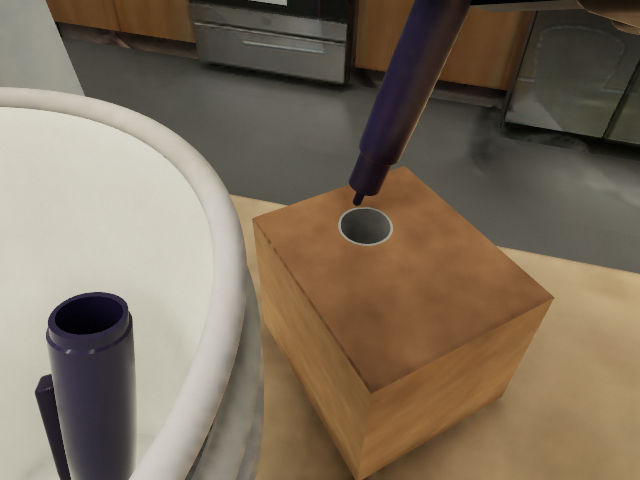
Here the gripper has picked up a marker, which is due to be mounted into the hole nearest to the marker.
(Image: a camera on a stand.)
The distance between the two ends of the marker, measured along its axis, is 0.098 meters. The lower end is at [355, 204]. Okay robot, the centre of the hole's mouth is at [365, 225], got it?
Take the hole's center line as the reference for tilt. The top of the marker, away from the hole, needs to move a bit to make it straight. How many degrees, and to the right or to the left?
15° to the left
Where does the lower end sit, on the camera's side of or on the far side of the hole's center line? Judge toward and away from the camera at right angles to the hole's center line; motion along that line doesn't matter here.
far side
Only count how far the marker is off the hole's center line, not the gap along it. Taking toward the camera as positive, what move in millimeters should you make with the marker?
5.9 mm
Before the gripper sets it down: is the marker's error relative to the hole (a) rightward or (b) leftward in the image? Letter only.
b
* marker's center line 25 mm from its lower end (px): [386, 133]
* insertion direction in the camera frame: [-0.01, 0.72, 0.70]
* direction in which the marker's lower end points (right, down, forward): [-0.27, 0.69, 0.67]
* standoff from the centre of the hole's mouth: 2.4 mm
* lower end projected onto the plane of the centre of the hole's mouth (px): [355, 211]
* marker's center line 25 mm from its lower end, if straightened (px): [361, 129]
